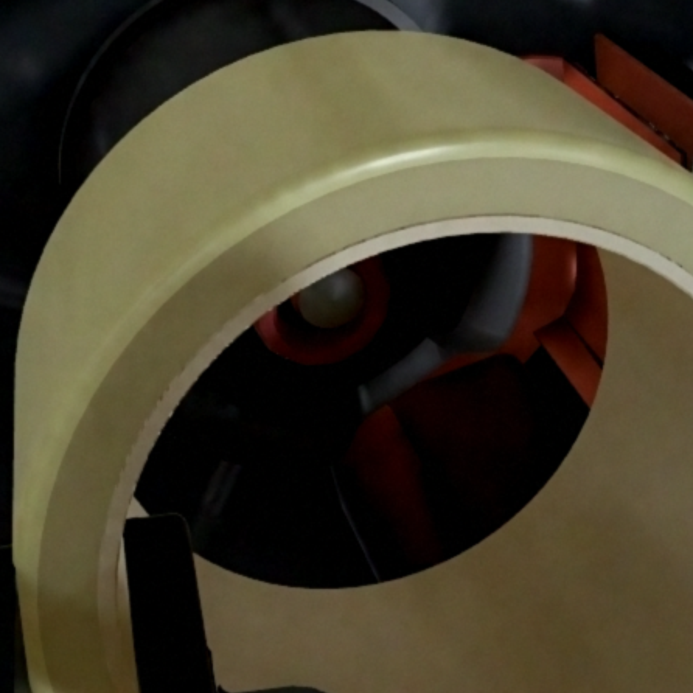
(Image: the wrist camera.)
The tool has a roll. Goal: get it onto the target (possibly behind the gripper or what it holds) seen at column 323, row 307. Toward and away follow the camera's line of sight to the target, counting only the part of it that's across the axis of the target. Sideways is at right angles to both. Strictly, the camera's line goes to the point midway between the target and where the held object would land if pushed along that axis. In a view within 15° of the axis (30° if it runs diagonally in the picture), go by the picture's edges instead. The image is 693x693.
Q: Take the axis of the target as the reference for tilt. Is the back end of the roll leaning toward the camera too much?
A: Yes
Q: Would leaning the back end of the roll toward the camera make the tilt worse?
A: Yes
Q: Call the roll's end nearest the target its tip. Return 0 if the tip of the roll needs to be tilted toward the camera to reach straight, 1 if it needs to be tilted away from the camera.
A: 0
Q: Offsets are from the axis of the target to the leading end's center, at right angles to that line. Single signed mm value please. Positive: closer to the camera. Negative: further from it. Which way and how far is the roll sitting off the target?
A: 4.5
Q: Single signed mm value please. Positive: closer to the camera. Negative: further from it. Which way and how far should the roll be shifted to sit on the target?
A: -4.5
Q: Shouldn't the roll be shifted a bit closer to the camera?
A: No
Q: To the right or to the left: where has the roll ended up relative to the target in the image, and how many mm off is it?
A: To the right, 2.0 mm
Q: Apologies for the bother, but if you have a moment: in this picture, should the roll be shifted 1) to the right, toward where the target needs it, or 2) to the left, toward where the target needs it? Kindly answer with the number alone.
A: 2
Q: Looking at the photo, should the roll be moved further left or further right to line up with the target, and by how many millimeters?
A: Further left, 2.0 mm
